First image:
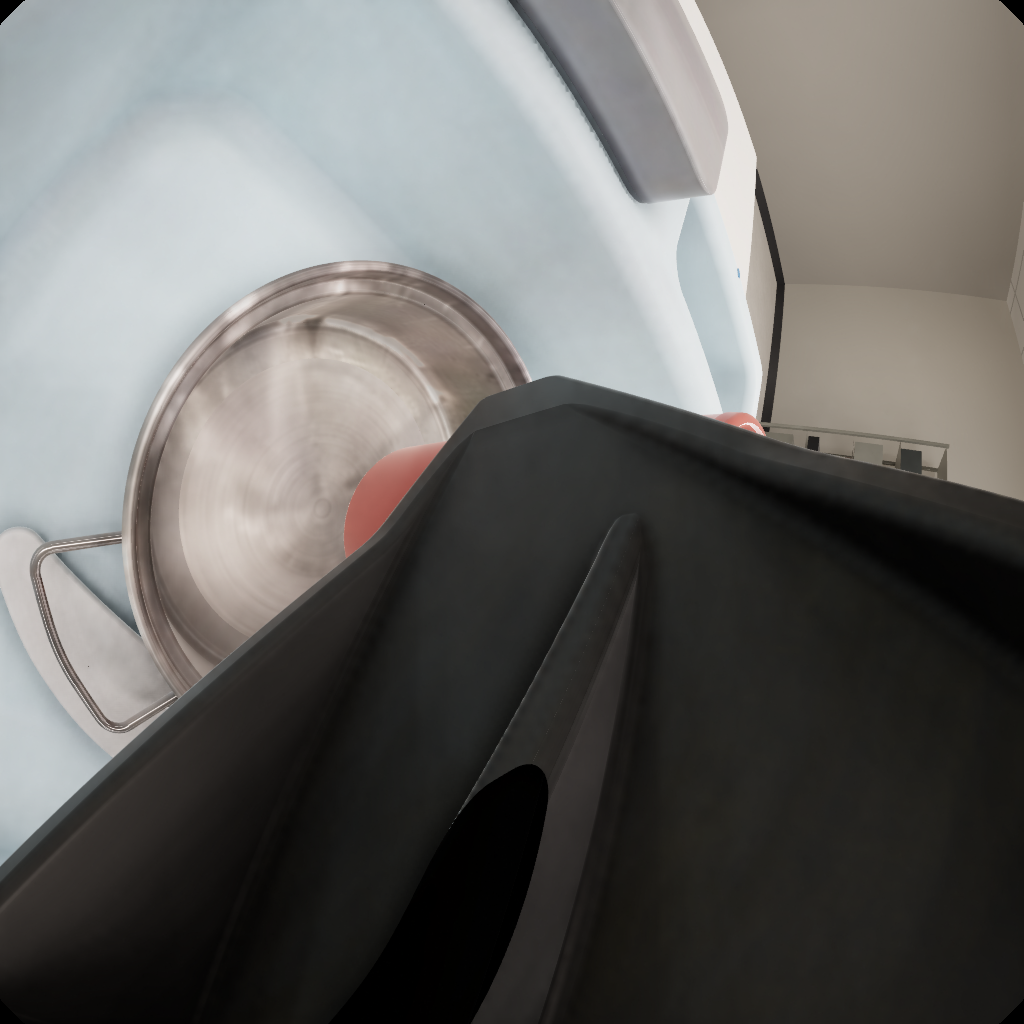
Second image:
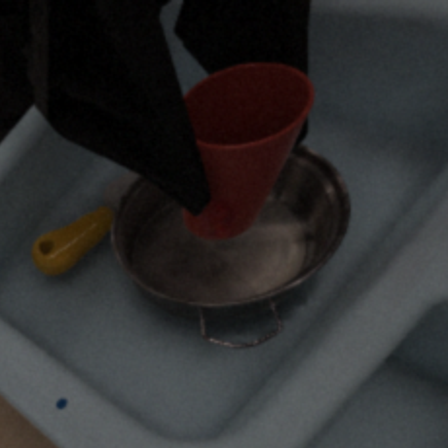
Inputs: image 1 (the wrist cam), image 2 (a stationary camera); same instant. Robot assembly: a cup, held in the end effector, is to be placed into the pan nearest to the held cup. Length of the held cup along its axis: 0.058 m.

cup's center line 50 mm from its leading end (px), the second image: (237, 123)
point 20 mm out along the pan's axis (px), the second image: (221, 186)

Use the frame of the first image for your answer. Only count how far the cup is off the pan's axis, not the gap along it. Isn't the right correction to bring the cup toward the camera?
Yes
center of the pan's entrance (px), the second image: (216, 215)
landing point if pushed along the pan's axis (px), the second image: (218, 218)
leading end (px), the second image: (219, 214)
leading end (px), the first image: (414, 529)

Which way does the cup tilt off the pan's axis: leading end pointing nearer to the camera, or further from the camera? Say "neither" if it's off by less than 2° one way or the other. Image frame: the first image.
further

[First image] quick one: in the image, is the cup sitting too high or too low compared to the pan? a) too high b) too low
a

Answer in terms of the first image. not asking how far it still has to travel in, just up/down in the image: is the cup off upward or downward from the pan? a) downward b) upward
b
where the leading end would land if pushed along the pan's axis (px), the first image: (405, 527)
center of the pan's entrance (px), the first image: (397, 532)
